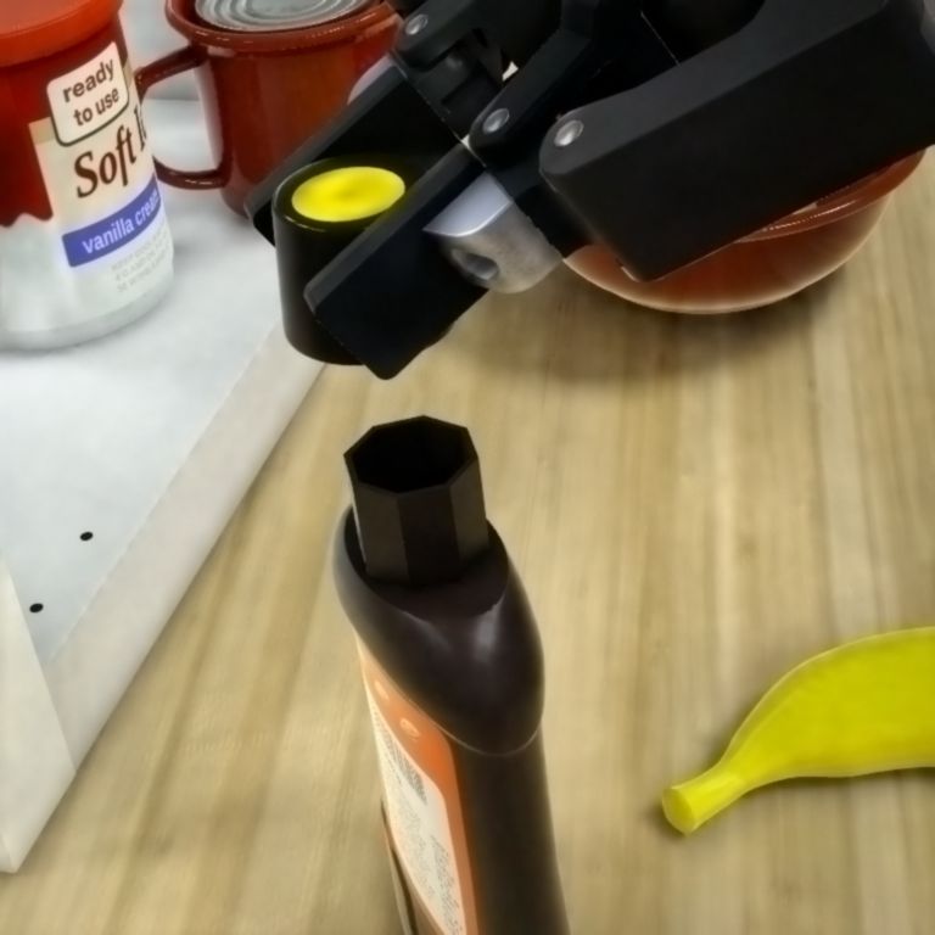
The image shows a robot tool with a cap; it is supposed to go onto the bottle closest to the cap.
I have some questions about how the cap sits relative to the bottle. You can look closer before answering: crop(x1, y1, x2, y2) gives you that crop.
crop(130, 80, 590, 540)
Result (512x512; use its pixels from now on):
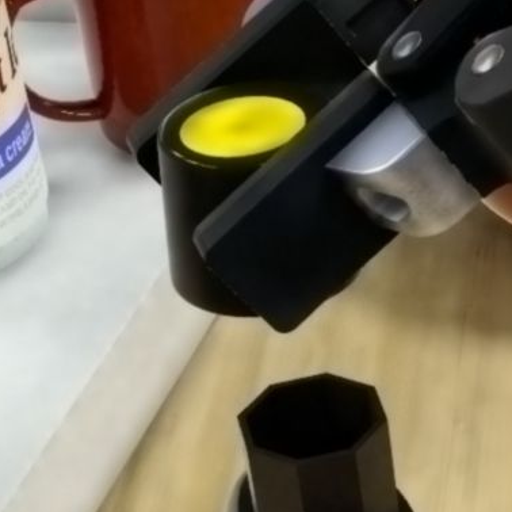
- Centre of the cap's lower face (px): (269, 264)
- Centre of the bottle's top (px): (312, 417)
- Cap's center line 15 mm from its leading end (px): (256, 183)
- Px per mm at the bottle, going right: 5.8
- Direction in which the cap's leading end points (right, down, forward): [0.10, 0.80, 0.59]
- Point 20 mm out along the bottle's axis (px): (297, 321)
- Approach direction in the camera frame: [0.10, 0.80, 0.60]
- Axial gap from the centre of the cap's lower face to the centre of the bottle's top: 32.1 mm
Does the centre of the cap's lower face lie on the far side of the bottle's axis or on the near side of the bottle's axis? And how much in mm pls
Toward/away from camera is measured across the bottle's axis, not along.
0.6 mm to the near side
